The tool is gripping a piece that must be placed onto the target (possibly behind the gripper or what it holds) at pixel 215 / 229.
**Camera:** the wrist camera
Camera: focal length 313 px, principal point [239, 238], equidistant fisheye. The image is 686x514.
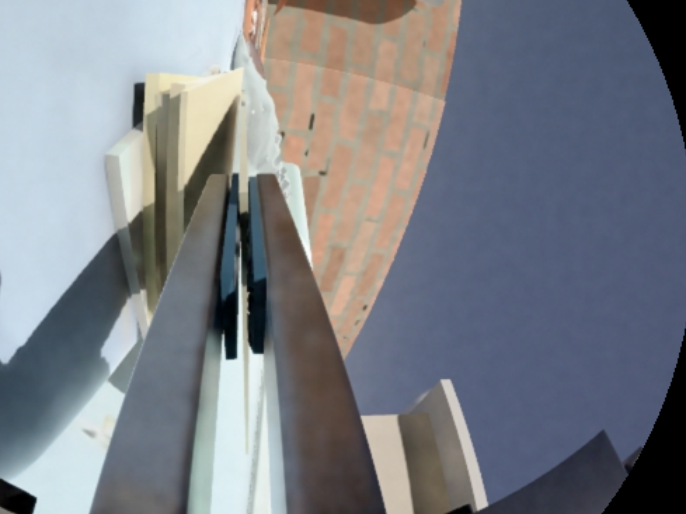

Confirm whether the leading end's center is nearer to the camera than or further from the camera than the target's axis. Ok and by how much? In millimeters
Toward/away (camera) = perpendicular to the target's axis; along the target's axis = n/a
Hard to tell from this view: probably between 18.0 mm nearer and 12.0 mm further. A closer look or another angle would help.
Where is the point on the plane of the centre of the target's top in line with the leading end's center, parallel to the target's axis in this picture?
[209, 265]
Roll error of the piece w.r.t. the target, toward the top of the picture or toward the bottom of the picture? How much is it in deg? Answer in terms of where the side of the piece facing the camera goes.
1 deg down
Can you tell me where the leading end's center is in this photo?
[244, 270]
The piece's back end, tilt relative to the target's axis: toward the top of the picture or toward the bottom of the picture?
Up
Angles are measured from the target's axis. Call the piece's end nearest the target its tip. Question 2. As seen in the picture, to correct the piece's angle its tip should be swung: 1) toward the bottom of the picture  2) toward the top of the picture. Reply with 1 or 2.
2
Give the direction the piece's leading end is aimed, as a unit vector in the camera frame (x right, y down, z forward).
[-1.00, 0.01, 0.02]
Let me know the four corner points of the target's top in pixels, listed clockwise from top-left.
[187, 90], [243, 67], [223, 265], [189, 417]
